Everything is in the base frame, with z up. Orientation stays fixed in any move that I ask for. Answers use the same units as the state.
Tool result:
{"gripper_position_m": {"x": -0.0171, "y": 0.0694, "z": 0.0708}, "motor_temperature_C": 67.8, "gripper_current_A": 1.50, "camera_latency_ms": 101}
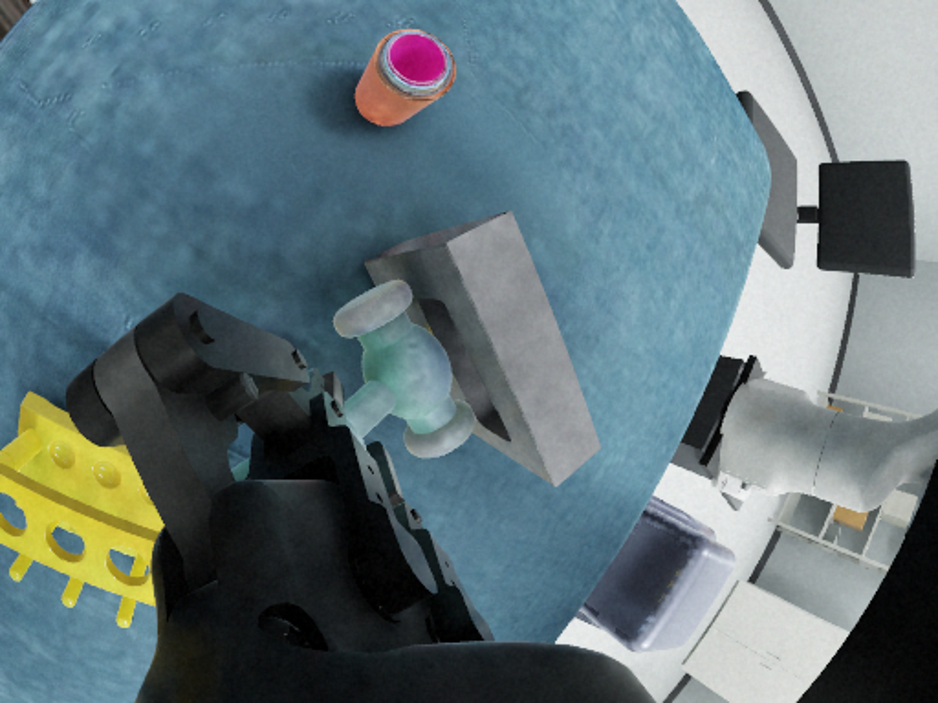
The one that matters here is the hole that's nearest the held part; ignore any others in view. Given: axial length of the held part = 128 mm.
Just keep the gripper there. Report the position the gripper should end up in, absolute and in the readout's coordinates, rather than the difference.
{"x": -0.0171, "y": 0.0694, "z": 0.0708}
